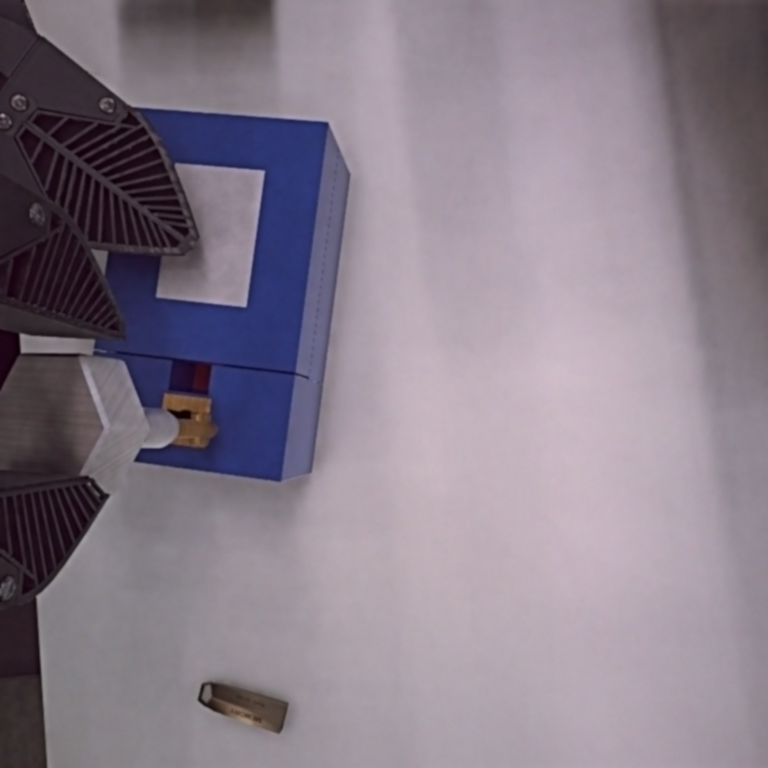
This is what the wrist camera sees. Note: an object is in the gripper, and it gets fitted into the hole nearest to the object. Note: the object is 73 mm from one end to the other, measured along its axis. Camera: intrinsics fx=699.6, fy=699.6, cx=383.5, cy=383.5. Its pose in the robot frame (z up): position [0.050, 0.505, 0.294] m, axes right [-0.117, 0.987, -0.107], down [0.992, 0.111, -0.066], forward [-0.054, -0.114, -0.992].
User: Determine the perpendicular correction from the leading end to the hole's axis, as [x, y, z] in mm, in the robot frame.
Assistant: [-1.5, -14.2, 0.0]
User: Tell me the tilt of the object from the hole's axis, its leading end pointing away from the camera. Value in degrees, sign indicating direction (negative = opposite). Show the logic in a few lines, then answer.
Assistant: If it were straight, the object would be seen about 20° from end-on
It's seen about 35° from end-on
Its rear end leans 35 - 20 = 15° away from the camera, so its leading end points toward the camera
Answer: -15
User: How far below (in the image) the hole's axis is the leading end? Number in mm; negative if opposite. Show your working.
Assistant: Leading end at [214, 429], hole at [184, 420]
Gap along the axis ≈ 7.1 mm
Pushed straight in, it lands at [221, 429]
Its miss has a component of 8.1 px down in the image
Scale that way ≈ 2.81 px/mm
Offset = 8.1 / 2.81 = 2.9 mm
Answer: 2.9
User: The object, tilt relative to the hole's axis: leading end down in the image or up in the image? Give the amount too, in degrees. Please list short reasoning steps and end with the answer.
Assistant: Leading end at [214, 429]
50 mm back along its center line: [109, 426]
If it were straight, that would be at [151, 429]
The difference has a component of 1.5 px up in the image
At about 3.63 px/mm, that's 1.5 / 3.63 = 0.4 mm
Its rear end leans asin(0.4 / 50) = 0° that way
Answer: 0 degrees
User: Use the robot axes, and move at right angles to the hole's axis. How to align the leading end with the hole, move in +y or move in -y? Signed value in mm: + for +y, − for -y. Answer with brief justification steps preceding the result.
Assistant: Move down in the image ≈ -2.9 mm, along [1.00, 0.10, 0.00]
Move away from the camera ≈ 13.9 mm, along [0.10, -1.00, 0.00]
y: -2.9 × 0.1 + 13.9 × -1.0 = -14.2 mm
Answer: -14.2
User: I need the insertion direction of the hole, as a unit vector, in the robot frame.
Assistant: [0.00, 0.00, -1.00]
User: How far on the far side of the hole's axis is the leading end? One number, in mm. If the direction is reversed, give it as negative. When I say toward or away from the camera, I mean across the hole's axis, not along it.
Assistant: -13.9
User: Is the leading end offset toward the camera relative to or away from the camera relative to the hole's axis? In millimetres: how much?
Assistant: Toward, 13.9 mm
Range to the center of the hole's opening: 26.0 cm
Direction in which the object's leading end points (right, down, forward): [0.36, 0.08, 0.93]
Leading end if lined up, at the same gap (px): [176, 420]
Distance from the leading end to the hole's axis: 14.2 mm
